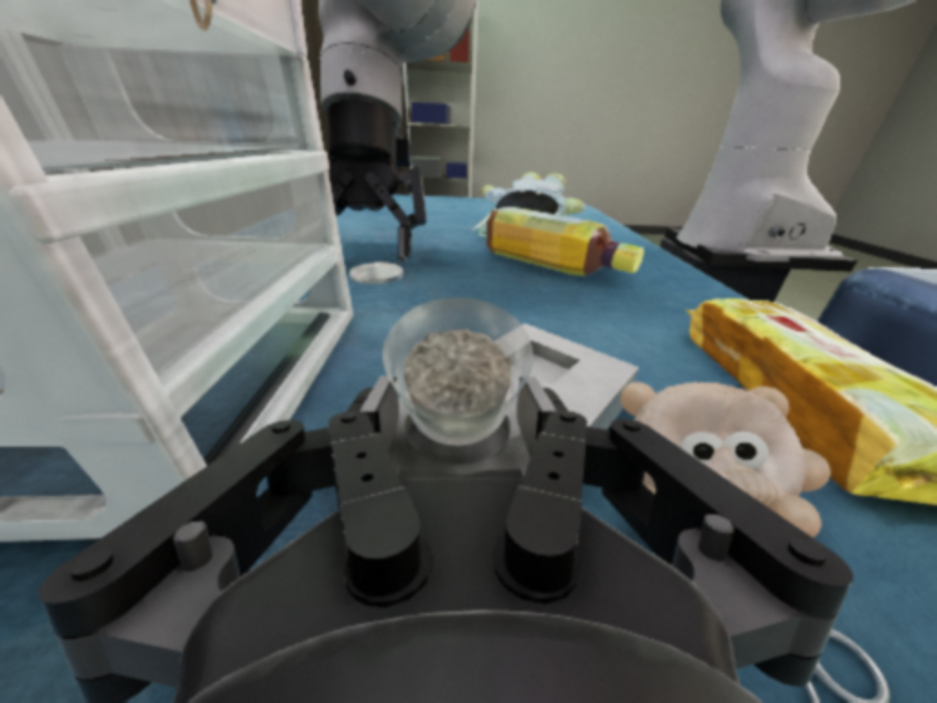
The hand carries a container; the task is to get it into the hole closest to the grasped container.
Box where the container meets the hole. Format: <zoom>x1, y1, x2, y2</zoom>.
<zoom>330, 290, 570, 530</zoom>
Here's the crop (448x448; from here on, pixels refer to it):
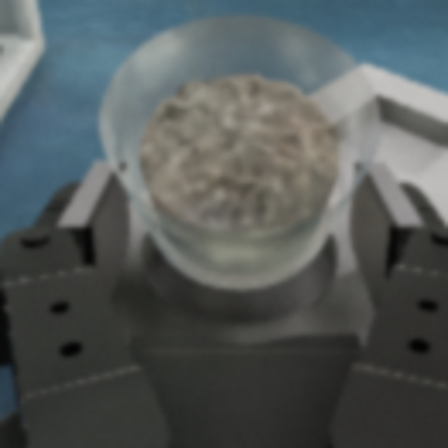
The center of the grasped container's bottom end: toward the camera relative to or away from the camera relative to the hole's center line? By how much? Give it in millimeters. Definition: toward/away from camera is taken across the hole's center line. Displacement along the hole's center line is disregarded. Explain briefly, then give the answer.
Bottom at (239, 206), hole at (239, 246)
Gap along the axis ≈ 8.3 mm
Pushed straight in, it lands at (239, 230)
Its miss has a component of 15.9 px away from the camera
Scale that way ≈ 2.58 px/mm
Offset = 15.9 / 2.58 = 6.2 mm
So: away, 6.2 mm
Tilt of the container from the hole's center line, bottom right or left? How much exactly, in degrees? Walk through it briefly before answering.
Bottom at (239, 206)
30 mm back along its center line: (241, 137)
If it were straight, that would be at (242, 109)
The difference has a component of 0.5 px left
At about 4.32 px/mm, that's 0.5 / 4.32 = 0.1 mm
Its top leans asin(0.1 / 30) = 0° that way
So: 0°
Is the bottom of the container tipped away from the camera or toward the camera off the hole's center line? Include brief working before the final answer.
If it were straight, the container would be seen about 50° from end-on
It's seen about 31° from end-on
Its top leans 50 - 31 = 19° toward the camera, so its bottom points away from the camera
So: away
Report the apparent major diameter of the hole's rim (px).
198 px
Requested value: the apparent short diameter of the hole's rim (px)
137 px
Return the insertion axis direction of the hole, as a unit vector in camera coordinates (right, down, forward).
[-0.03, 0.85, 0.52]
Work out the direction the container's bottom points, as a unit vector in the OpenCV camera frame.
[-0.03, 0.63, 0.77]
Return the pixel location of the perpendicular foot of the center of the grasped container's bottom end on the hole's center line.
(240, 222)
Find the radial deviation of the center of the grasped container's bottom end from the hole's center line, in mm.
6.2 mm
